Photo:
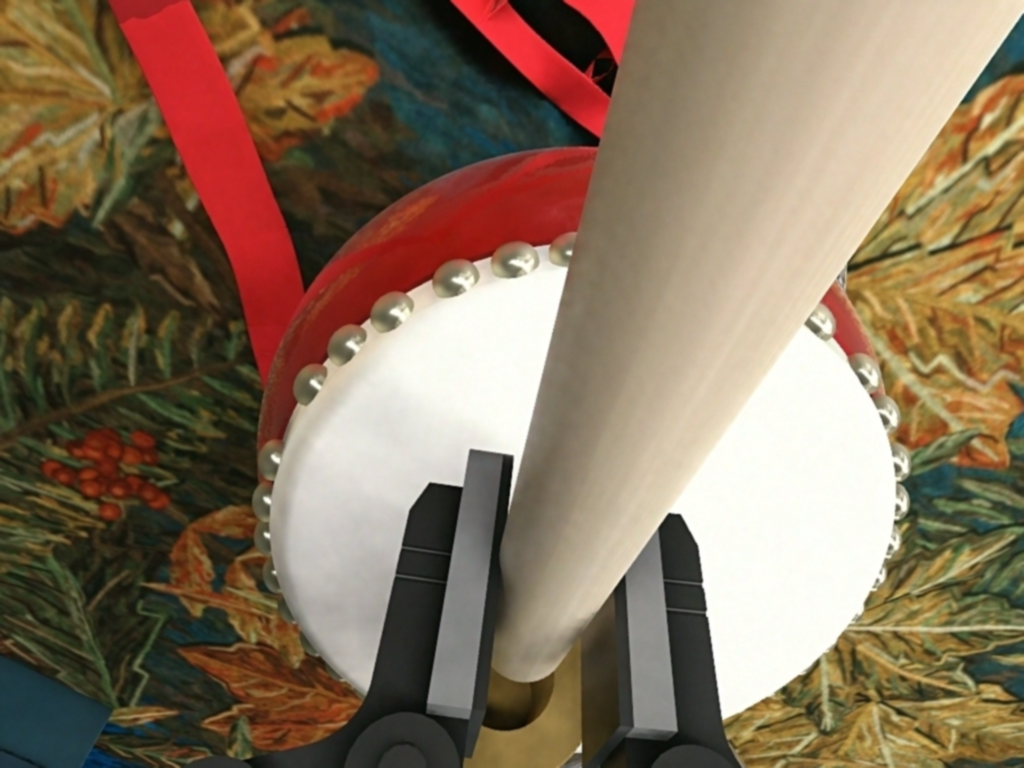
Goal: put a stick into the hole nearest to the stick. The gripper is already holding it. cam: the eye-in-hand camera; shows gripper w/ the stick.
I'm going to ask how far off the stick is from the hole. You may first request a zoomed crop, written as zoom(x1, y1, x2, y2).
zoom(360, 438, 690, 768)
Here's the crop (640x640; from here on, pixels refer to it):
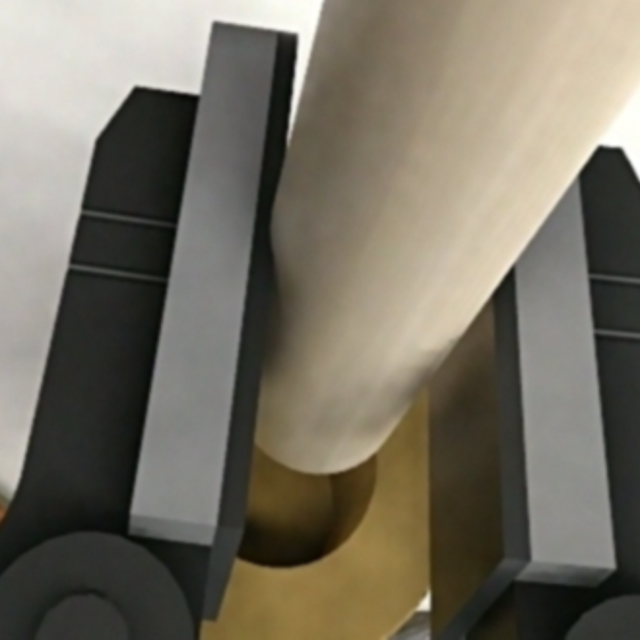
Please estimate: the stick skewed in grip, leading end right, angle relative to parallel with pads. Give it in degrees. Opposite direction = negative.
0
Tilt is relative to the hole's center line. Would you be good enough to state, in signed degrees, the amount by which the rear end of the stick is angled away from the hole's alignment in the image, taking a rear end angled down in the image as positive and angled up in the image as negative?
+2°
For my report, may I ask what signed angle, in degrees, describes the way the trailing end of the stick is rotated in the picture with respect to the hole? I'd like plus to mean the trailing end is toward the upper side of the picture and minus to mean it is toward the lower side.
-2°
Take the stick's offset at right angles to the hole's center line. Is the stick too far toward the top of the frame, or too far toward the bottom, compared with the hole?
Too far toward the top
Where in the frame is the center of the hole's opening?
(277, 453)
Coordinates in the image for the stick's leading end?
(315, 388)
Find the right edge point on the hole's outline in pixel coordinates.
(377, 460)
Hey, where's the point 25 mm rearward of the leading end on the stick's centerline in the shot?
(358, 294)
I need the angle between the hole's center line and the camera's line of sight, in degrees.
19
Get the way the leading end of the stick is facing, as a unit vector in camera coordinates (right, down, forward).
[-0.12, 0.58, 0.80]
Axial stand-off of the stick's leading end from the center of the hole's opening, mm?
7.0 mm
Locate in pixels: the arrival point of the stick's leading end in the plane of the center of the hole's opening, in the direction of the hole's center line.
(298, 412)
